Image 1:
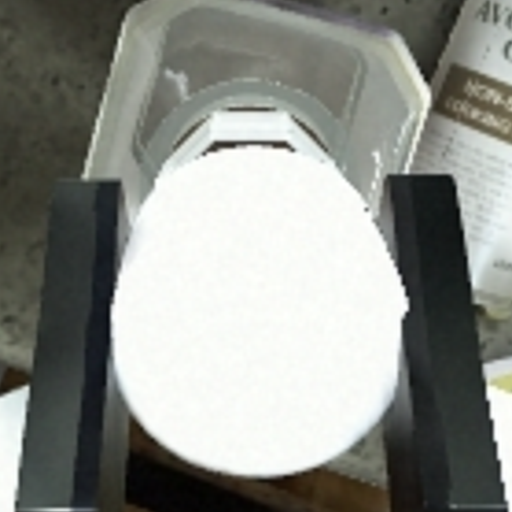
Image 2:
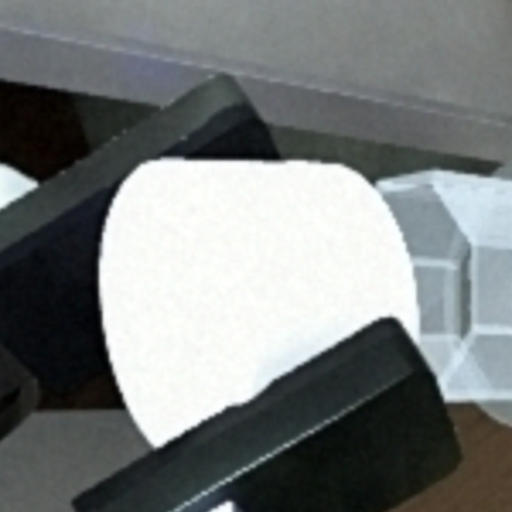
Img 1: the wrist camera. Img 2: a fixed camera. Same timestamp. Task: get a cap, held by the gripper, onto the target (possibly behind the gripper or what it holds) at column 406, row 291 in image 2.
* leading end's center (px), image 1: (253, 274)
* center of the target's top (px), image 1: (250, 225)
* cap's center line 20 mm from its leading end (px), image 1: (258, 342)
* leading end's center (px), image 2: (333, 318)
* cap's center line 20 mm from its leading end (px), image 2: (174, 323)
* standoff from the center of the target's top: 9 mm
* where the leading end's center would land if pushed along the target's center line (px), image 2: (392, 320)
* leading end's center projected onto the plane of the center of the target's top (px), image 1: (252, 255)

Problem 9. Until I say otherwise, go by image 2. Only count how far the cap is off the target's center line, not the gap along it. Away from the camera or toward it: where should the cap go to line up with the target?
Toward it

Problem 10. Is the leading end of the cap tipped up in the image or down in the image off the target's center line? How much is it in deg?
up, 4 degrees

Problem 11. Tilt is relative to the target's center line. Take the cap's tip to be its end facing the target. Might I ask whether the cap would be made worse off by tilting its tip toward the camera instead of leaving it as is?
Yes

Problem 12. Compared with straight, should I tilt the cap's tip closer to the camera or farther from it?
Farther from the camera.

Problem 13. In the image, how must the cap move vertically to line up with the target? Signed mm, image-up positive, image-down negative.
+3 mm

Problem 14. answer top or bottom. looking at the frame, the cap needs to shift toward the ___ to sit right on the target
top

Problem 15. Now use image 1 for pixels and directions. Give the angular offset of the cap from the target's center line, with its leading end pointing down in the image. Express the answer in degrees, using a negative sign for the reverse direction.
-4

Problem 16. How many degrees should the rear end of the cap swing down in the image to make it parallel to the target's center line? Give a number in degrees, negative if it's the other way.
-4
